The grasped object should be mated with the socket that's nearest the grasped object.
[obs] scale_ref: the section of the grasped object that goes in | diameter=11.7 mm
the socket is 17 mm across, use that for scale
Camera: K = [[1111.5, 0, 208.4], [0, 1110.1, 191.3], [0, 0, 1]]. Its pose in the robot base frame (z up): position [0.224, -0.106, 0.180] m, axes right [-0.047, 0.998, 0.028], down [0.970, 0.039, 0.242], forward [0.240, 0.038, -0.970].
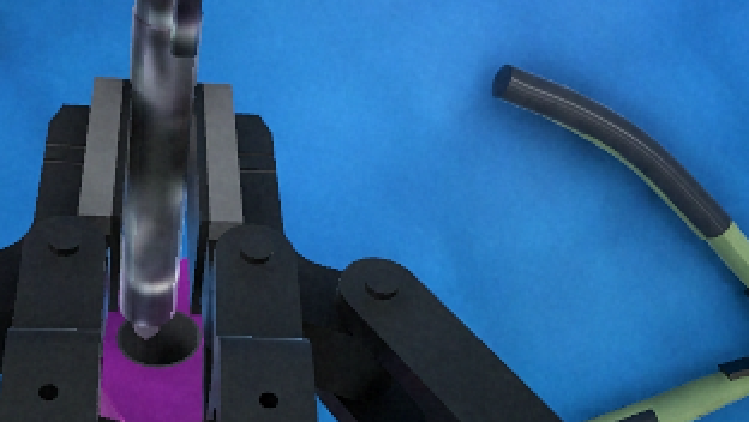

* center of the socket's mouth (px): [159, 337]
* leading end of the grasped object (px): [145, 338]
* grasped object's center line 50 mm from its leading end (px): [157, 160]
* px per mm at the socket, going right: 4.6
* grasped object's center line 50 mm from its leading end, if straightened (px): [141, 147]
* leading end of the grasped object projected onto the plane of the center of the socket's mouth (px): [145, 344]
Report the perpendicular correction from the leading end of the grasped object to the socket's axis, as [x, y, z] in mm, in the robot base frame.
[-1.0, 2.8, -2.0]
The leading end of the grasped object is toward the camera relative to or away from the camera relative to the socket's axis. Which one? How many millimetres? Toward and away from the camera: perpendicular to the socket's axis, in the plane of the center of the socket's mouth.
toward, 2 mm
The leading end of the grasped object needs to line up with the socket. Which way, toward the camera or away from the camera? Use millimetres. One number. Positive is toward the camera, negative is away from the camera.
-2
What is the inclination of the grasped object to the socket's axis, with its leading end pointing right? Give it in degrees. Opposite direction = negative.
-3
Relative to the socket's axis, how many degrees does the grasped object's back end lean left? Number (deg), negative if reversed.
-3
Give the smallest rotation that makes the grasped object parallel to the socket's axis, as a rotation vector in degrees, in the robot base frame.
[2, -4, 3]
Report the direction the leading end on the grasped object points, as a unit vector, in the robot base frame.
[0.89, -0.03, -0.46]
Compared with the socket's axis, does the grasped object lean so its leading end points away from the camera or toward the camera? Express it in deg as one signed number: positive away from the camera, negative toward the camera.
5
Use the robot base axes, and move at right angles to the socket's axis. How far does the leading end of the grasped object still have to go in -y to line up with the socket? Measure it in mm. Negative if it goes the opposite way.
-3
